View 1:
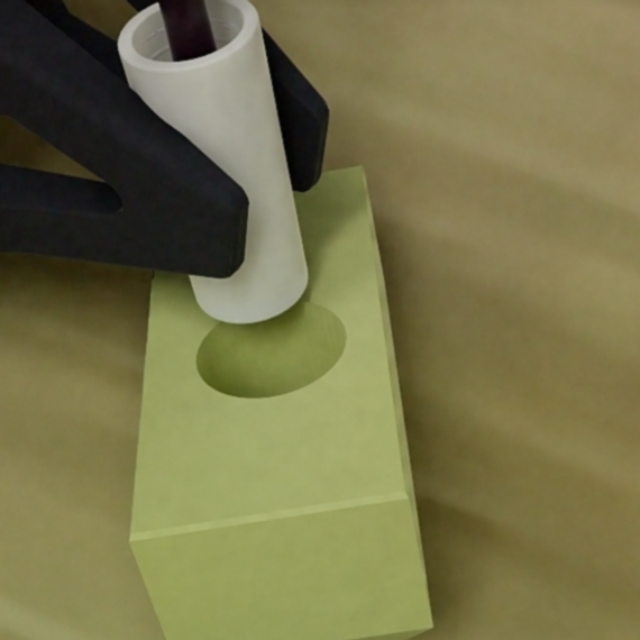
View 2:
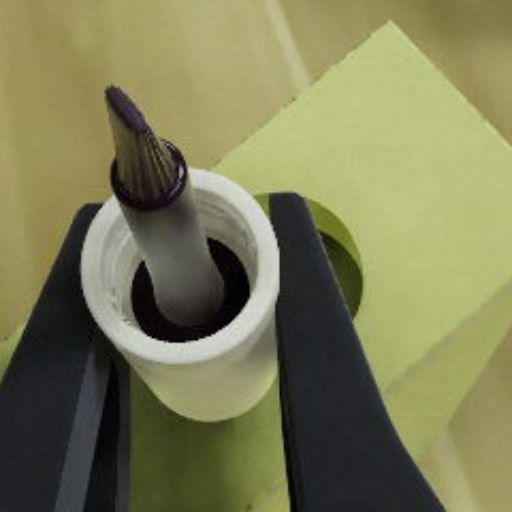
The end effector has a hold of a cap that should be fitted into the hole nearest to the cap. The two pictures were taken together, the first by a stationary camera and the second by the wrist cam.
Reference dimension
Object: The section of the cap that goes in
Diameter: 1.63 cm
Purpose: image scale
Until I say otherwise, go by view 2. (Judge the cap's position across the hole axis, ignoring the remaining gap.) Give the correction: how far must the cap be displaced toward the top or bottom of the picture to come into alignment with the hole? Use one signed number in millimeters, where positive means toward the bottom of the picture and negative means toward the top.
-8.3 mm

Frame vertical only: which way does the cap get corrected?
Toward the top

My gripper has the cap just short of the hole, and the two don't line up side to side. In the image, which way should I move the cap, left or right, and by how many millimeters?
Right, 7.3 mm

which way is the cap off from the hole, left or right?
left

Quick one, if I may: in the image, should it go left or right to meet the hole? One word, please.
right

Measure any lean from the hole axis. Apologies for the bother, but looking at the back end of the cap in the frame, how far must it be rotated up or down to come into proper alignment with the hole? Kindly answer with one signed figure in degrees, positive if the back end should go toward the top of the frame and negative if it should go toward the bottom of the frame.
-4°

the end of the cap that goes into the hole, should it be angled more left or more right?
right
